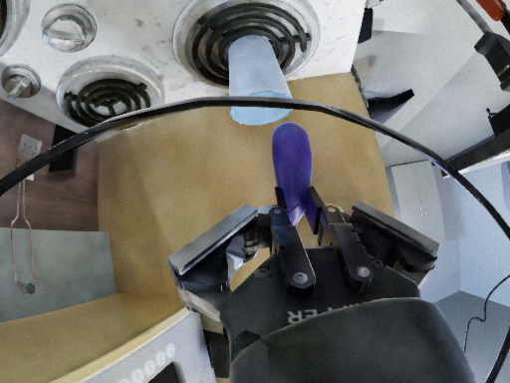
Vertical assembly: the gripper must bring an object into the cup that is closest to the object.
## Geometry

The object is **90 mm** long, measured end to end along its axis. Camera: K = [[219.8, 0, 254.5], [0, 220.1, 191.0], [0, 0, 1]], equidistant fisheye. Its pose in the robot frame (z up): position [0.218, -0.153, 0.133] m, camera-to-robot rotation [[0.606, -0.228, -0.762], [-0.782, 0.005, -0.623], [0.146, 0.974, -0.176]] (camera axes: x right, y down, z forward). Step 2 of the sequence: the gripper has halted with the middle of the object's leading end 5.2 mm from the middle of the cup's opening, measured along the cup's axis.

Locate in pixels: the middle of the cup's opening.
(262, 110)
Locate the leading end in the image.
(288, 122)
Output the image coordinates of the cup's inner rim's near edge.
(256, 93)
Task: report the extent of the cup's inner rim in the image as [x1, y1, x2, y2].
[231, 92, 292, 124]
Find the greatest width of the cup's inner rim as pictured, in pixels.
62 px
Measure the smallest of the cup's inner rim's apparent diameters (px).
31 px
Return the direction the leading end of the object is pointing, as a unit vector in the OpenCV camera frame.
[-0.07, -1.00, -0.02]
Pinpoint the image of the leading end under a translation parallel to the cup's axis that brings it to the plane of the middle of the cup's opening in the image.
(286, 117)
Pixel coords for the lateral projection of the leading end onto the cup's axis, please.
(263, 116)
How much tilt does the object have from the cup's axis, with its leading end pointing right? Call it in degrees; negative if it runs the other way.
+6
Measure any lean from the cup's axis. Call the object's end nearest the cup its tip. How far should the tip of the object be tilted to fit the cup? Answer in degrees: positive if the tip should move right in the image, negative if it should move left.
-6°
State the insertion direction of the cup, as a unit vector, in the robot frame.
[0.00, 0.00, -1.00]
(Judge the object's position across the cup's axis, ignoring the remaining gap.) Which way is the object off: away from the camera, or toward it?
away
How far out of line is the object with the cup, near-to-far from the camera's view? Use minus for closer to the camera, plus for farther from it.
+18.7 mm
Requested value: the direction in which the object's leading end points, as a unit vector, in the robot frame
[0.19, 0.06, -0.98]
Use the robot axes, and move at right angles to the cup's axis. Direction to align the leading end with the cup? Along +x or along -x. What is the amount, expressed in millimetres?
-x, 0.7 mm
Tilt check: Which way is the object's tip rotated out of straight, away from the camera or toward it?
The tip is rotated 10° toward the camera.
